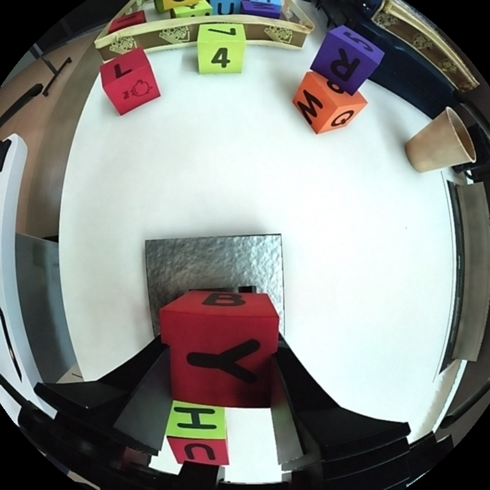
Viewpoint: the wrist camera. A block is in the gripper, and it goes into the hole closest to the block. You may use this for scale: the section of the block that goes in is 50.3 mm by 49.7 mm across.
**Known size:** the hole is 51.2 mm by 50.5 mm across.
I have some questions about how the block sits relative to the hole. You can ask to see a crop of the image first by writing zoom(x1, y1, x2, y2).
zoom(150, 250, 310, 410)
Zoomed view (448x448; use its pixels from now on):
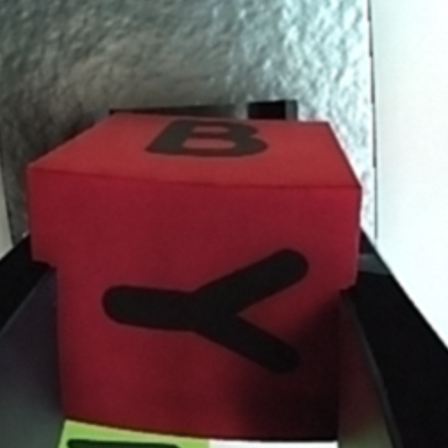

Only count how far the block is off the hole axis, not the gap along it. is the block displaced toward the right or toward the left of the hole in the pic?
toward the right

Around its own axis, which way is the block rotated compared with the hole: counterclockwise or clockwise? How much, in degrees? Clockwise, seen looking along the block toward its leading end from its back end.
5° clockwise

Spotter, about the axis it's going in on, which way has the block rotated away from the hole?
Clockwise

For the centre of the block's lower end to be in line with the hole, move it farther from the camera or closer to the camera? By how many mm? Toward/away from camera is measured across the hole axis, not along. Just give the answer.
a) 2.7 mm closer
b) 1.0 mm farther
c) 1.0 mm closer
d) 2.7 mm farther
c

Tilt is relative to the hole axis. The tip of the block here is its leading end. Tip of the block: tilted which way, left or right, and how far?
7° to the right

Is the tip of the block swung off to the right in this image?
Yes.
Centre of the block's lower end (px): (219, 218)
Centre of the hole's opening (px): (202, 201)
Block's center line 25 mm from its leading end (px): (207, 261)
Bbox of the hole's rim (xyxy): [93, 98, 305, 291]
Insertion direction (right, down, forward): [-0.11, 0.05, 0.99]
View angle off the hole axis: 19°
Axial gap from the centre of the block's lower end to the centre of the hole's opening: 9.5 mm
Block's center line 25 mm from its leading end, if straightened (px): (223, 261)
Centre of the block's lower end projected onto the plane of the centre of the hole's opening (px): (218, 205)
